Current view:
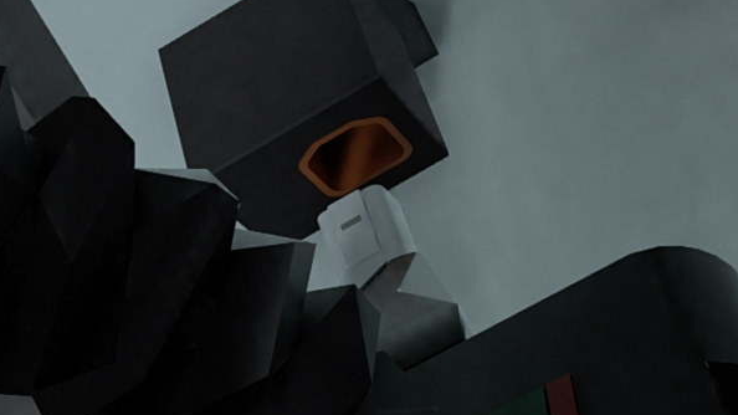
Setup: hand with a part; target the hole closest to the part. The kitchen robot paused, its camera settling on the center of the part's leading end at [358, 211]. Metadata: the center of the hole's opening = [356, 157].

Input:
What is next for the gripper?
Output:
Swing the part's tail end 3 deg towards the camera, pivoting on its leading end. Move the part 2.1 mm right and 1.7 mm towards the camera. Then push it straight in.
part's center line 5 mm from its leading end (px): [369, 241]
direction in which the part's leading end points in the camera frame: [-0.34, -0.73, 0.60]
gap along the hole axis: 7.5 mm
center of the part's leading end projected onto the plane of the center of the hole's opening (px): [344, 170]
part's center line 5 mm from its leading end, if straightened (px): [368, 240]
